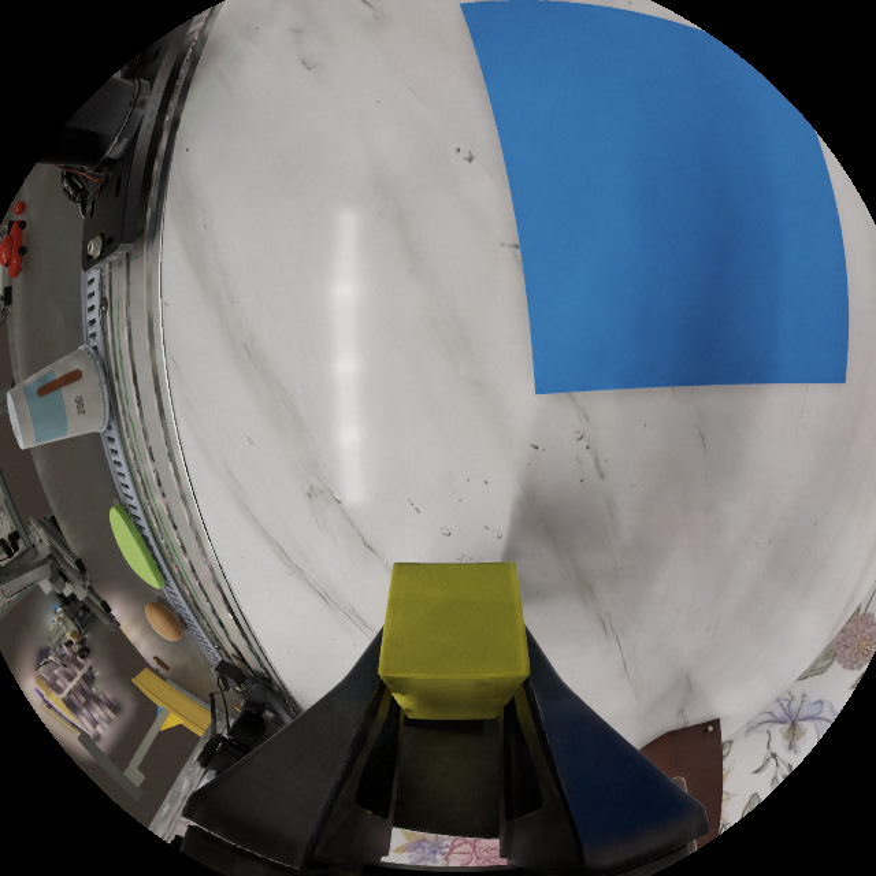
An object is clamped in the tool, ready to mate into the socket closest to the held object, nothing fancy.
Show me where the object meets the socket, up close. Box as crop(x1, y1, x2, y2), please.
crop(260, 480, 600, 820)
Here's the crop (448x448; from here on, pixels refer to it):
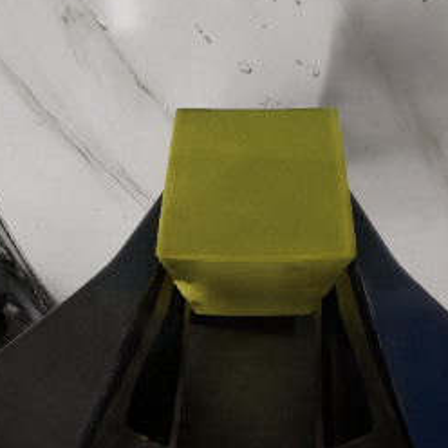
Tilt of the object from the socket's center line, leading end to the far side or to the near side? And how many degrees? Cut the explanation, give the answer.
far side, 12 degrees
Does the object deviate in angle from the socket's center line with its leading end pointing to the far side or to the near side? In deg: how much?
far side, 12 degrees
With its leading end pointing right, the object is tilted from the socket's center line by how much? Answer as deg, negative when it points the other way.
0
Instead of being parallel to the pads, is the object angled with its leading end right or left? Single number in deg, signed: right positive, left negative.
0
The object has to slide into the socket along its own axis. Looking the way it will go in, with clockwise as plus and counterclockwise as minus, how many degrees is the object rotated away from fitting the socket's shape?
-7°
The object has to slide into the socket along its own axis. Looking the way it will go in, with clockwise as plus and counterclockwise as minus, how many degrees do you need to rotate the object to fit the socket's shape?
+7°
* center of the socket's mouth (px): (243, 282)
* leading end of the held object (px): (254, 266)
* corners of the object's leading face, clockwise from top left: (202, 218), (307, 218), (312, 314), (194, 314)
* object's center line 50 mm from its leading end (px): (256, 196)
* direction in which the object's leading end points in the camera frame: [0.03, 0.84, 0.55]
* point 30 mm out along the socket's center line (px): (242, 230)
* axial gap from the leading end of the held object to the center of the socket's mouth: 10 mm
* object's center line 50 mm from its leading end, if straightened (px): (255, 148)
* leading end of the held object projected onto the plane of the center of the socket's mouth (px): (254, 281)
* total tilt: 12 degrees
